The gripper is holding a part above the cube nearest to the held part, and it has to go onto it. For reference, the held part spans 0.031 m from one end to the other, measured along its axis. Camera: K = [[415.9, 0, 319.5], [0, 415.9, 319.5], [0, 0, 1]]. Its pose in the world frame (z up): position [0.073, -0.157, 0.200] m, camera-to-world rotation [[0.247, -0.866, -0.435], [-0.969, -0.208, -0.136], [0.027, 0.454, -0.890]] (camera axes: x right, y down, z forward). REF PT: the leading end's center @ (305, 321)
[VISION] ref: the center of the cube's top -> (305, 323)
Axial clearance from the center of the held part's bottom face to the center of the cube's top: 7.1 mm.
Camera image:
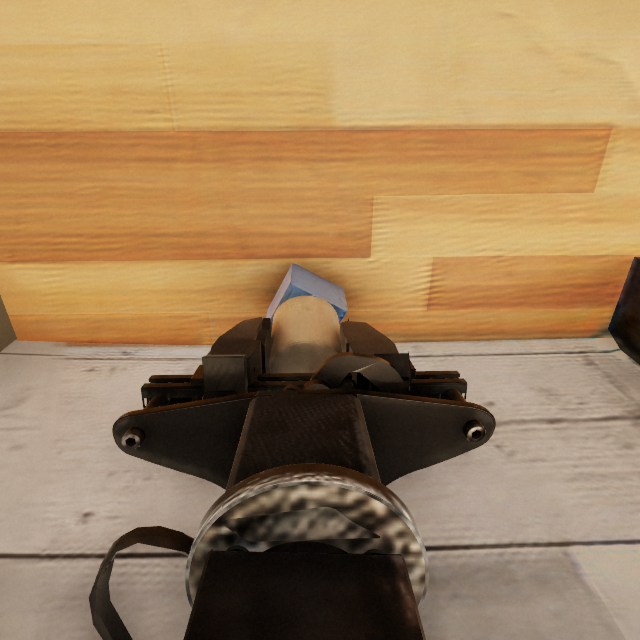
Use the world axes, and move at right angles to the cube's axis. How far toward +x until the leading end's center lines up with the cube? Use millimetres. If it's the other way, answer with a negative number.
-4.7
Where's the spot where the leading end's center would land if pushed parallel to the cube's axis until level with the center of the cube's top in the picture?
(305, 314)
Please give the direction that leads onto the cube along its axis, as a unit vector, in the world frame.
[0.00, 0.00, -1.00]
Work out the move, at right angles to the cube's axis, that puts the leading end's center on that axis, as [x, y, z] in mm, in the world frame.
[-4.7, -0.9, 0.0]
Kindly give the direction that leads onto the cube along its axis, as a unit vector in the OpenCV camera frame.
[-0.03, -0.45, 0.89]
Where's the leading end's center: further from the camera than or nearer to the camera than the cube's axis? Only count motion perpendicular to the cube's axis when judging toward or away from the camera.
nearer
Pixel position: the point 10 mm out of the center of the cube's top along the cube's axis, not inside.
(305, 333)
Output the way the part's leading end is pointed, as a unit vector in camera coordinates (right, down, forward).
[-0.03, -0.61, 0.79]
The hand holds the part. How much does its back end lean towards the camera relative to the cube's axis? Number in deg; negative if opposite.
-10.9
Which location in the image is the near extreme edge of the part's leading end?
(306, 294)
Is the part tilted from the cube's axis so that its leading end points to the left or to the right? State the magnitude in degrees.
0.7 deg left
